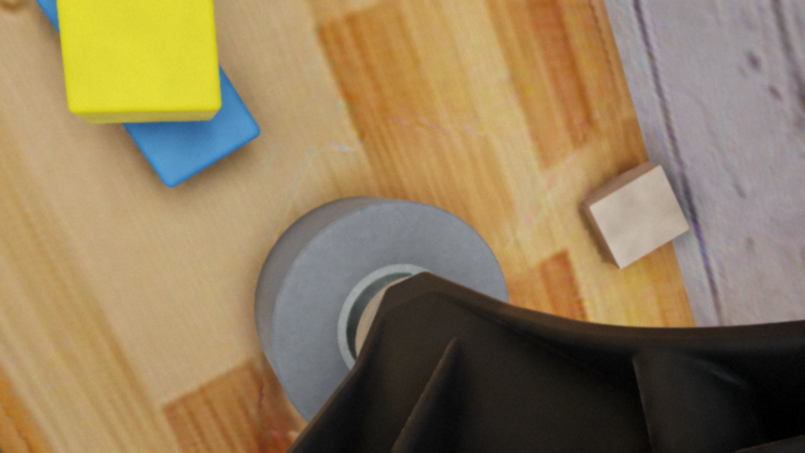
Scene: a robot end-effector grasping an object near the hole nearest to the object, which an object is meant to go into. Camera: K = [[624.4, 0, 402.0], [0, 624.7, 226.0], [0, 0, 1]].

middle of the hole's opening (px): (399, 327)
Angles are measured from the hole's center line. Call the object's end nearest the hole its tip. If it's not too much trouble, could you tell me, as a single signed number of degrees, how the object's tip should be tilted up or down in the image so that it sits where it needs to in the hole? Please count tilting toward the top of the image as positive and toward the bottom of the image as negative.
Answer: -4°
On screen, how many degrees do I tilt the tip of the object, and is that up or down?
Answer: 4°, down
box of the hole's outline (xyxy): [346, 272, 450, 381]
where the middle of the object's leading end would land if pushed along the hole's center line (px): (383, 316)
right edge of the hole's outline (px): (450, 322)
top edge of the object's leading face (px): (412, 275)
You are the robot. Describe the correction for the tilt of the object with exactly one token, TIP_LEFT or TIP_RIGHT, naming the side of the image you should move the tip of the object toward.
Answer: TIP_RIGHT
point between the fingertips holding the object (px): (445, 321)
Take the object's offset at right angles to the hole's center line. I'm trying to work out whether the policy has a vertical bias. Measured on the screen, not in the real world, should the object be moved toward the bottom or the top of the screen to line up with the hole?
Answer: Bottom
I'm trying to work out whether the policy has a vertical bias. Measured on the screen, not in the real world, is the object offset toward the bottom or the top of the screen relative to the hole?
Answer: Top
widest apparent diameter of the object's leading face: 121 px
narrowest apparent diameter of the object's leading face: 99 px
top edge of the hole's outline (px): (399, 272)
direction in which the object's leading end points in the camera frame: [-0.48, -0.15, 0.87]
